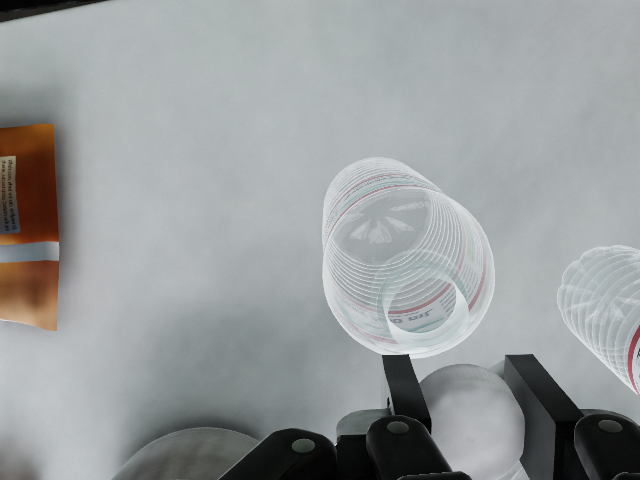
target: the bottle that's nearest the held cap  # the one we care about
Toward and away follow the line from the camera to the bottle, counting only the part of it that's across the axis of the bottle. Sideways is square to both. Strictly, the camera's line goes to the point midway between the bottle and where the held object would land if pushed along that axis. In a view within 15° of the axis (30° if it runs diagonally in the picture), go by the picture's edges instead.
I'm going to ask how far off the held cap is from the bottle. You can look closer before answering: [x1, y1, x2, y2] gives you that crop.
[250, 150, 580, 480]
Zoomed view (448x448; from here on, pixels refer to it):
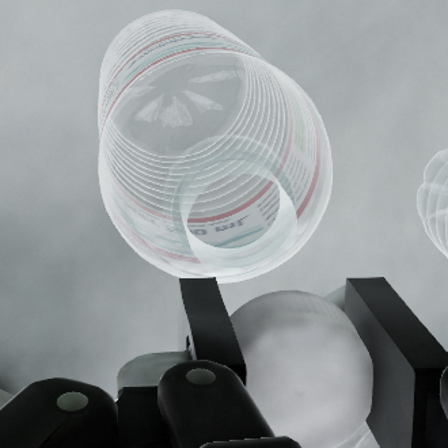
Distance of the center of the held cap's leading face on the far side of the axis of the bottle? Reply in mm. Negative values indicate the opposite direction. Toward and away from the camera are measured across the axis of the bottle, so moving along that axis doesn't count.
15.3
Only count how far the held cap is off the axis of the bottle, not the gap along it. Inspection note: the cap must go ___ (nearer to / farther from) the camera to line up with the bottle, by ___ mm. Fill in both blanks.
Nearer to, 15.3 mm
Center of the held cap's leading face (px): [286, 359]
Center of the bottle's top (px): [234, 210]
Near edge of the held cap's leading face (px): [257, 296]
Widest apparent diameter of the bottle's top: 125 px
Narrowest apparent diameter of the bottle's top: 115 px
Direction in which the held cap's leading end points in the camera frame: [0.01, -0.21, 0.98]
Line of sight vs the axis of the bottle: 21°
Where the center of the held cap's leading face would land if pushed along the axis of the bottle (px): [248, 272]
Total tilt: 1°
